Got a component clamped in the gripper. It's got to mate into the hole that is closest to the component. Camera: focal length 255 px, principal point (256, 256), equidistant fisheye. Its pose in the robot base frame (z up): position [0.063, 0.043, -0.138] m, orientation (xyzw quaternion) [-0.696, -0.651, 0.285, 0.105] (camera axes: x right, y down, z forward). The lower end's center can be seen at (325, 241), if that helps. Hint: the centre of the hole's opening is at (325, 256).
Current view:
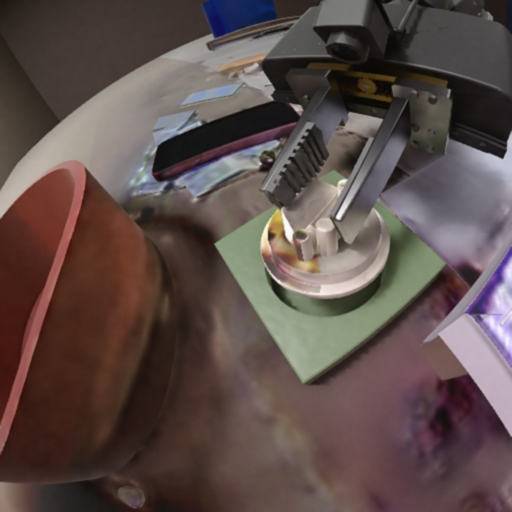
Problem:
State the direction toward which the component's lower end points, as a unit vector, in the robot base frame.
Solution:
[0.08, 0.01, -1.00]
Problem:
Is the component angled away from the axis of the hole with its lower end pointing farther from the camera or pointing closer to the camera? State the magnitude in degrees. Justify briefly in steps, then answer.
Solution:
If it were straight, the component would be seen about 35° from end-on
It's seen about 39° from end-on
Its rear end leans 39 - 35 = 4° farther from the camera, so its lower end points closer to the camera
So: 4° closer
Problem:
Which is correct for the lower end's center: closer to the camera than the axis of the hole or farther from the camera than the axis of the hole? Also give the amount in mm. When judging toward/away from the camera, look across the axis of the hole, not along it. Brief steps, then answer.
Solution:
Lower end at (325, 241), hole at (325, 256)
Gap along the axis ≈ 14.5 mm
Pushed straight in, it lands at (325, 255)
Its miss has a component of 1.3 px farther from the camera
Scale that way ≈ 1.51 px/mm
Offset = 1.3 / 1.51 = 0.9 mm
So: 0.9 mm farther
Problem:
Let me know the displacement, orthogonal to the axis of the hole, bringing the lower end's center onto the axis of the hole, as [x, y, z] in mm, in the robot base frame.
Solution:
[0.8, -0.6, 0.0]
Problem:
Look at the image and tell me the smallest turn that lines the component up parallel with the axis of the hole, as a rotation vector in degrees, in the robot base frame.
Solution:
[0, 4, 0]
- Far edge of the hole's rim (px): (321, 209)
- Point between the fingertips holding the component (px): (306, 214)
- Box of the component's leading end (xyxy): [262, 198, 388, 299]
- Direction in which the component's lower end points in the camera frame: [0.26, 0.58, 0.77]
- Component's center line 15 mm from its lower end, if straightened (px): (323, 223)
